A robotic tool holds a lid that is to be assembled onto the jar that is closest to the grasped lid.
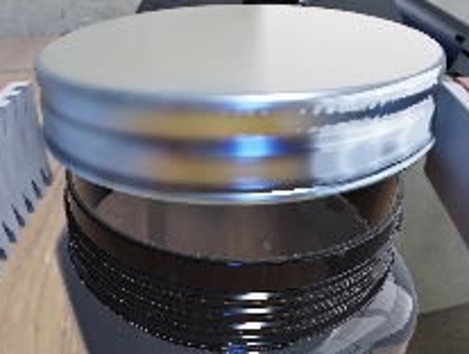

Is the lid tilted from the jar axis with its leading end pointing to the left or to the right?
right
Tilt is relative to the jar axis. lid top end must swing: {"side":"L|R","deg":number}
{"side":"R","deg":5}
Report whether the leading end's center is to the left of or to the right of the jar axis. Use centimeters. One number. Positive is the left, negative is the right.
0.0
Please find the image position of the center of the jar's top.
(236,152)
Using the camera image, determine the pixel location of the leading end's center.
(241,103)
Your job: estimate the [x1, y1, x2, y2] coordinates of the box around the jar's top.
[64, 95, 404, 265]
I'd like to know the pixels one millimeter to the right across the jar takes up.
4.4
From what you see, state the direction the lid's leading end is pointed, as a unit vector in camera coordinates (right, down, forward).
[0.00, 0.89, 0.46]
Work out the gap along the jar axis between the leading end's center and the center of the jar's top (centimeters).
1.2 cm
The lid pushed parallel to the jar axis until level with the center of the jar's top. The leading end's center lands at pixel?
(237,152)
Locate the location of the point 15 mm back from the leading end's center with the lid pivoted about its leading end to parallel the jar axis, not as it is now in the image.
(246,34)
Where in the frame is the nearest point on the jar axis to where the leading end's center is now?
(240,102)
